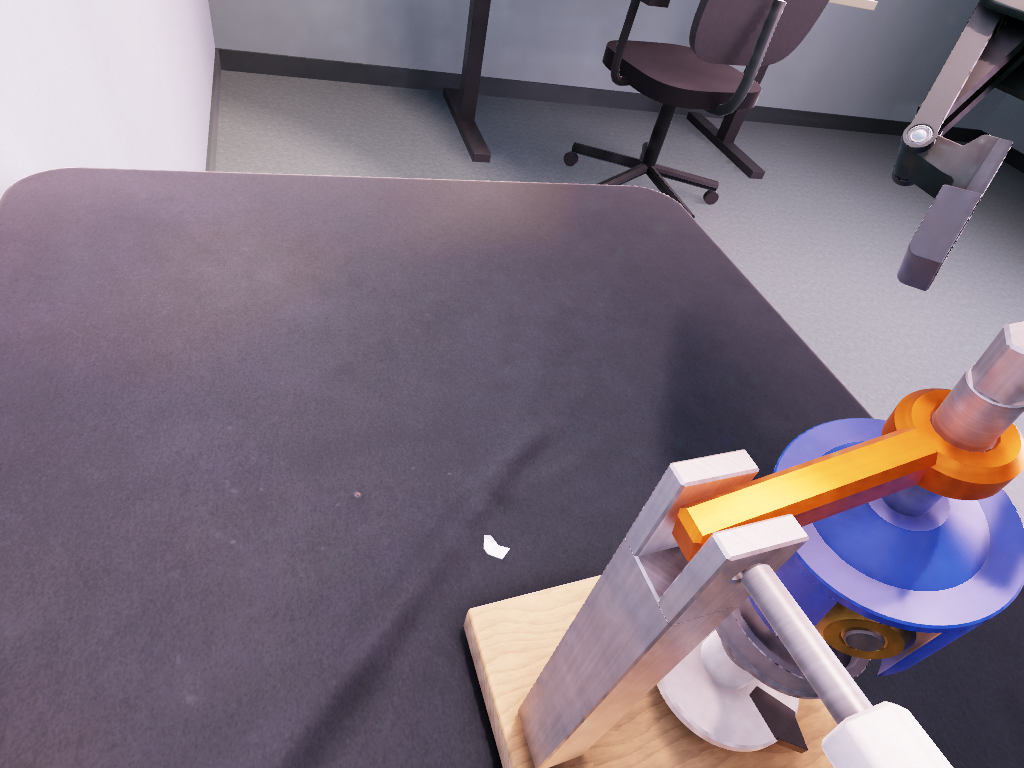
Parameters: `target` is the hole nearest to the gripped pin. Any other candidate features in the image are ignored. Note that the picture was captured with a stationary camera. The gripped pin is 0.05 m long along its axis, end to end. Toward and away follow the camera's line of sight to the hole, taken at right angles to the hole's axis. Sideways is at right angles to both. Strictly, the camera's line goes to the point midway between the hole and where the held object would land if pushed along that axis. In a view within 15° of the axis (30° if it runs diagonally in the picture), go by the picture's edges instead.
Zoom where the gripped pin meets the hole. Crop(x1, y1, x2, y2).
crop(690, 540, 910, 760)
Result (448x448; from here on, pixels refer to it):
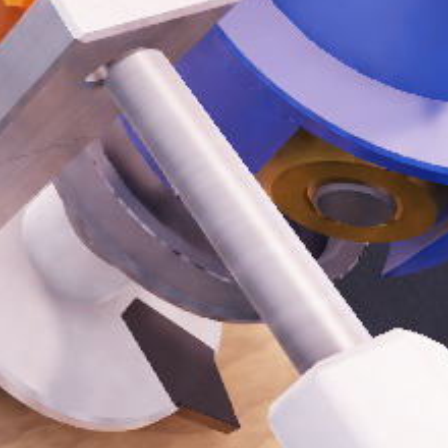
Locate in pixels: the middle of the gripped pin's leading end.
(128, 62)
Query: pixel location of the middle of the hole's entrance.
(115, 67)
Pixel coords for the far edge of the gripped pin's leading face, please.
(136, 75)
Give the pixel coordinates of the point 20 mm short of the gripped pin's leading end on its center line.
(274, 269)
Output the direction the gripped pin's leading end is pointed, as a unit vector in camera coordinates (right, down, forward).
[-0.27, -0.58, 0.77]
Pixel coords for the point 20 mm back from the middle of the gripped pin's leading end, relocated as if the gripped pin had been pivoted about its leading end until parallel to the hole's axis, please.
(267, 285)
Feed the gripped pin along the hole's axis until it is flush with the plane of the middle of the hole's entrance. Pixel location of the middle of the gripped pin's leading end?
(117, 45)
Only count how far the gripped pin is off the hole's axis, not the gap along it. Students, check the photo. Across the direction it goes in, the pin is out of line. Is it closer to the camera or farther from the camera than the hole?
Closer
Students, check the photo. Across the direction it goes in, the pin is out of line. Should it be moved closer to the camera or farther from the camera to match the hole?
Farther
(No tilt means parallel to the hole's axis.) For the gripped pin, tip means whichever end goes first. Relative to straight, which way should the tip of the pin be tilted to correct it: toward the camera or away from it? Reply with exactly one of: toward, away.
toward
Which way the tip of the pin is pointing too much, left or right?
It points too much to the left.
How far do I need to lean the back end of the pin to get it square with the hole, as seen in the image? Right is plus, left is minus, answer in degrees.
-3°
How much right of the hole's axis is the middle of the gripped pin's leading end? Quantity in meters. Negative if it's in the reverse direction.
0.0013
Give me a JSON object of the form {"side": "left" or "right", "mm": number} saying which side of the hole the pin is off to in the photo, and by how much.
{"side": "right", "mm": 1.3}
